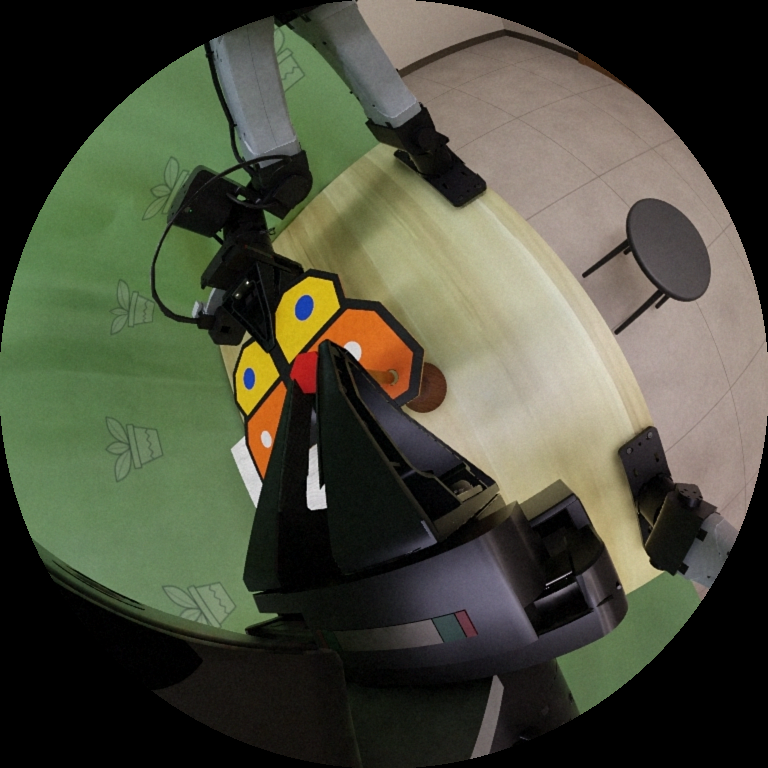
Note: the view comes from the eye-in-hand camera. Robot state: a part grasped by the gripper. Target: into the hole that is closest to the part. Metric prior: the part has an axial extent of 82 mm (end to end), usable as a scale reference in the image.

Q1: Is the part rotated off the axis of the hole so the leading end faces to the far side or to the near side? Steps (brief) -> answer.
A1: If it were straight, the part would be seen about 25° from end-on
It's seen about 22° from end-on
Its tail end leans 25 - 22 = 3° to the near side, so its leading end points to the far side
Final answer: Far side

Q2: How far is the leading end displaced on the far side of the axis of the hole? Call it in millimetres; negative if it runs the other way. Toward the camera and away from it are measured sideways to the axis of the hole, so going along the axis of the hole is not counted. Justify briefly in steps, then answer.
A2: Leading end at [389, 378], hole at [391, 377]
Gap along the axis ≈ 0.7 mm
Pushed straight in, it lands at [390, 378]
Its miss has a component of 1.0 px to the far side
Scale that way ≈ 1.41 px/mm
Offset = 1.0 / 1.41 = 0.7 mm
Final answer: +0.7

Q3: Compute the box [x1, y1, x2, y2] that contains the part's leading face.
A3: [383, 371, 395, 384]

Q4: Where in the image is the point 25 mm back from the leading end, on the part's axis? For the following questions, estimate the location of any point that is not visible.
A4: [372, 377]

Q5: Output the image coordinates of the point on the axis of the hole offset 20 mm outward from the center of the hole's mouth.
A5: [376, 377]
